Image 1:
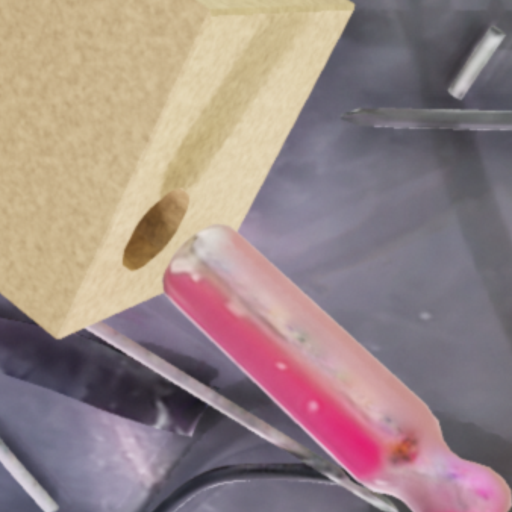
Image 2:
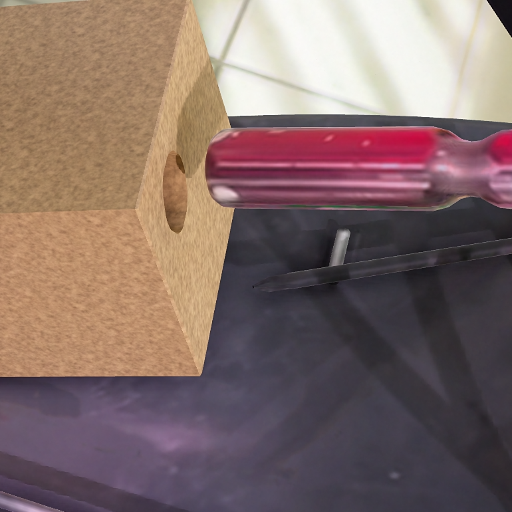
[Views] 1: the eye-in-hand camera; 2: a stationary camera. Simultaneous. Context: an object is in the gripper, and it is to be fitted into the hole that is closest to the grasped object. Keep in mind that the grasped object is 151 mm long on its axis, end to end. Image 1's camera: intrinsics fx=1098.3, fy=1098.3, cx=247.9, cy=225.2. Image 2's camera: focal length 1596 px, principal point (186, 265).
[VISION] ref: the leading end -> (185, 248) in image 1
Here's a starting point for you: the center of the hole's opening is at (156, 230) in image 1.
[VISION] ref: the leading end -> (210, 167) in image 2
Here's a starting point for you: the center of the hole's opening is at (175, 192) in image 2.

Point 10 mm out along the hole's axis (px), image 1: (199, 261)
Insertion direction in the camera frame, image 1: [-0.77, -0.56, 0.30]
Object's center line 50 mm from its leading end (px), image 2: (445, 169)
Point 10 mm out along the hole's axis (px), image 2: (220, 190)
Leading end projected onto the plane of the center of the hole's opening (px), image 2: (172, 169)
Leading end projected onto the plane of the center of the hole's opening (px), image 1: (149, 222)

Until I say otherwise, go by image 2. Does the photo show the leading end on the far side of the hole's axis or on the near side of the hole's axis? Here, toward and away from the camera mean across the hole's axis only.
Near side

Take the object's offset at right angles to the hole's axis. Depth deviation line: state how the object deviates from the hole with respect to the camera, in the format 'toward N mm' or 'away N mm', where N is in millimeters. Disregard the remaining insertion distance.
toward 1 mm

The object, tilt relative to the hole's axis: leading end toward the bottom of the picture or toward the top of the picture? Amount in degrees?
Up, 3 degrees

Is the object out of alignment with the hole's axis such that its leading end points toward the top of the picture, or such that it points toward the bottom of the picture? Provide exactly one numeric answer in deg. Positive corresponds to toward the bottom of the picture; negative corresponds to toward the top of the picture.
-3

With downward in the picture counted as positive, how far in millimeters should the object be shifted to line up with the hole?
+5 mm

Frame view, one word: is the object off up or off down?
up

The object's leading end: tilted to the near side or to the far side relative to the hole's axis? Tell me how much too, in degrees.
Far side, 5 degrees
